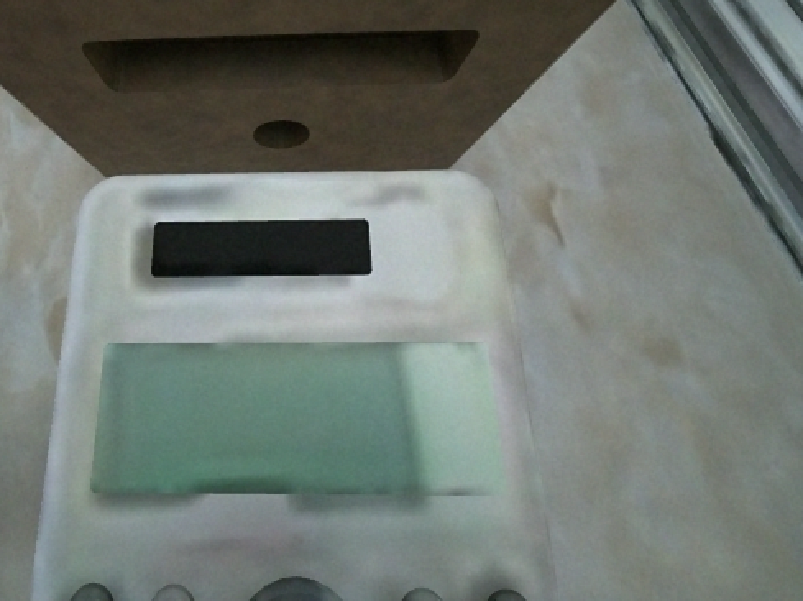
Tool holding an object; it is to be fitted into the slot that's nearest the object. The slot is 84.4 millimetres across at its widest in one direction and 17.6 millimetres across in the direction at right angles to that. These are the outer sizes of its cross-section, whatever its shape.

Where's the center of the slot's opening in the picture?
(280, 63)
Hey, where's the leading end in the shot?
(285, 179)
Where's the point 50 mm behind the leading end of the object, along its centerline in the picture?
(288, 457)
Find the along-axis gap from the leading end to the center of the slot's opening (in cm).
2.83 cm
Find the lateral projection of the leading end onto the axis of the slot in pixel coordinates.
(284, 178)
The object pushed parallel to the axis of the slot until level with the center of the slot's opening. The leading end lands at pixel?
(281, 64)
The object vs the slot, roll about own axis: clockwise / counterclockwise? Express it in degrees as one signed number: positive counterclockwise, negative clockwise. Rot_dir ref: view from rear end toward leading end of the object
1.1
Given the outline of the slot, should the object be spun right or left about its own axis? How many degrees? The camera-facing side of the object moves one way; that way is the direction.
Right, 1.1°
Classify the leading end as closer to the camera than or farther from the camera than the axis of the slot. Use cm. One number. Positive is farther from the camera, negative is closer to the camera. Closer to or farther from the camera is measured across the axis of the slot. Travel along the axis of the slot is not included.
0.02
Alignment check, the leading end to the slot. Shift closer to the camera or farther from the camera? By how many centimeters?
Closer, 0.02 cm
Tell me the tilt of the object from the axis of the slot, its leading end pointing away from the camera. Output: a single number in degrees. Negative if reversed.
-4.7
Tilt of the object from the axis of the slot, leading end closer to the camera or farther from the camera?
Closer
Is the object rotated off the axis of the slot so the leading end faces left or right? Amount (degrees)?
Right, 1.4°
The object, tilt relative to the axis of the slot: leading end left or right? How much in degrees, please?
Right, 1.4°
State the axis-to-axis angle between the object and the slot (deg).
4.9°
